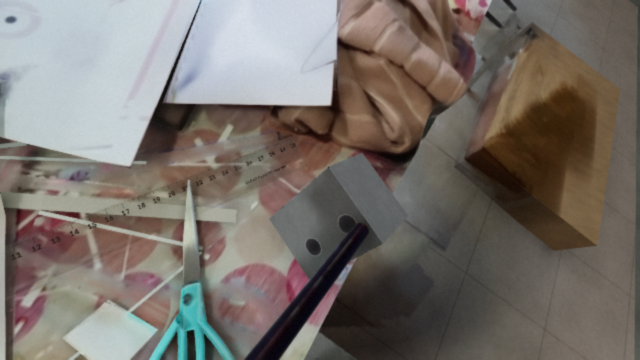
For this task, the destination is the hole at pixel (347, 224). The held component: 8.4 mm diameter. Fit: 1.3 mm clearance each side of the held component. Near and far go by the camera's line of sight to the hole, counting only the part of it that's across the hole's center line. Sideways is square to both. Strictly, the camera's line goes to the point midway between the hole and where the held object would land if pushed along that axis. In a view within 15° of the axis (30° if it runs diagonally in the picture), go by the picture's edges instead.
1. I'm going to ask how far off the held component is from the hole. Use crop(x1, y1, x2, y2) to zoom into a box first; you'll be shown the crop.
crop(310, 190, 410, 290)
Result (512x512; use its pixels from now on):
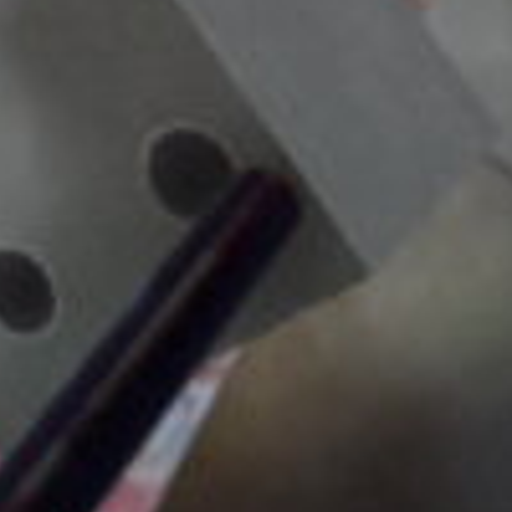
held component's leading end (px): [264, 203]
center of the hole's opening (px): [190, 176]
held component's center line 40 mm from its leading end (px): [77, 447]
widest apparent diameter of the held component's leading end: 85 px
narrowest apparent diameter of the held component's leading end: 66 px
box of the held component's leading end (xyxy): [226, 166, 303, 239]
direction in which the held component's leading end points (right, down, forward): [0.48, -0.35, 0.80]
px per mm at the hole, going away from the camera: 7.6

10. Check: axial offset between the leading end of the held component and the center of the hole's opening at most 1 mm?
no
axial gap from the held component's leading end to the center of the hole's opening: 4.8 mm
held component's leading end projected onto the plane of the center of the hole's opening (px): [284, 185]

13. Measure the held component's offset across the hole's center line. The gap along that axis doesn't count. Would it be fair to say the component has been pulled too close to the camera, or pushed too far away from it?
pulled

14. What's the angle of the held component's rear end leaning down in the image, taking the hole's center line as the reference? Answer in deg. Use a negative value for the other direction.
7

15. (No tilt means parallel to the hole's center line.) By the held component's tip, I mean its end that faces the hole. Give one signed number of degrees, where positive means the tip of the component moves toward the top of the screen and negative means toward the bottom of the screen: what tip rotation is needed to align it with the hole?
-7
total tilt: 7°
